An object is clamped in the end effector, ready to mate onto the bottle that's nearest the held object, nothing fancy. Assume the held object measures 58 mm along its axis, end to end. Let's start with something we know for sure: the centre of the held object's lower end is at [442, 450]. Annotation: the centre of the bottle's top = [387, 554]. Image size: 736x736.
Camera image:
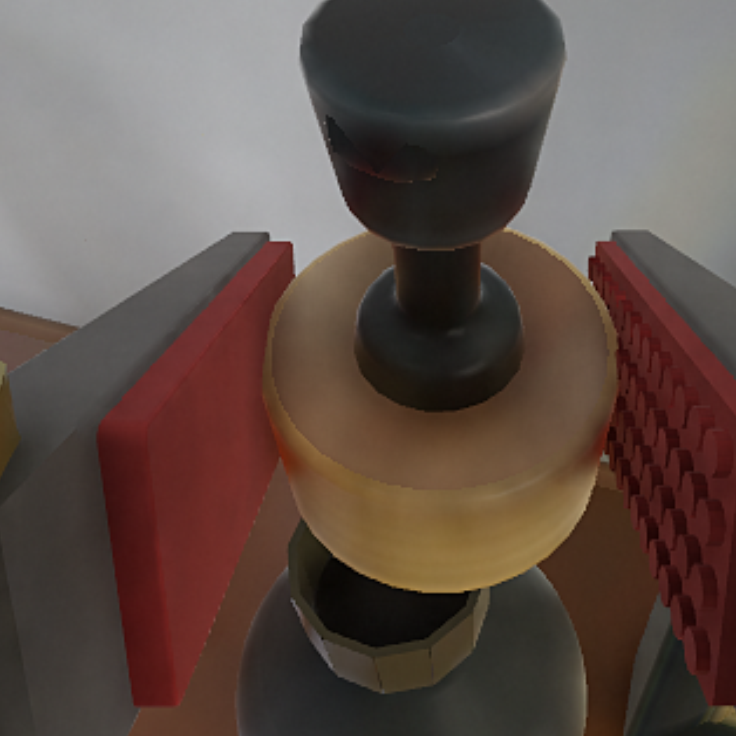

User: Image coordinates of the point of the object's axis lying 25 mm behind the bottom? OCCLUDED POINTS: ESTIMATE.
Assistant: [439, 322]

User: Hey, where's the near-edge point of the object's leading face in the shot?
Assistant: [463, 596]

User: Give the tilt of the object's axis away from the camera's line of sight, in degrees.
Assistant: 30°

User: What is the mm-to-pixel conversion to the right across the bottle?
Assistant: 6.4

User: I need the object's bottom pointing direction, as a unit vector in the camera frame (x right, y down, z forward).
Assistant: [0.01, 0.61, 0.79]

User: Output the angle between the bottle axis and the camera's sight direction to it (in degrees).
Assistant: 24°

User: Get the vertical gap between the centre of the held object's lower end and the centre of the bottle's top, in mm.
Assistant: 35.1 mm

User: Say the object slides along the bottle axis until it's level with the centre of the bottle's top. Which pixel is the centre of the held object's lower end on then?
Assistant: [447, 564]

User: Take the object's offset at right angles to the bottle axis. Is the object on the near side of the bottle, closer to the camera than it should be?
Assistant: Yes

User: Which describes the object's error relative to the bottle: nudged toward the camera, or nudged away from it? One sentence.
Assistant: It's nudged toward the camera.

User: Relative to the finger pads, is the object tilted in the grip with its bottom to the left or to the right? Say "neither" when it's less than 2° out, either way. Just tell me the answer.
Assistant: neither

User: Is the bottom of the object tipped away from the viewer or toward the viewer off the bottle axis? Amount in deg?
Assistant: 0°

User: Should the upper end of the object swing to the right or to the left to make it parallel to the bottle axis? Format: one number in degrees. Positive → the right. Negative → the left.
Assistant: -1

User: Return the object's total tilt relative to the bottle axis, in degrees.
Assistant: 1°

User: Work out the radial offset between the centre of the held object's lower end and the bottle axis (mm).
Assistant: 9.6 mm
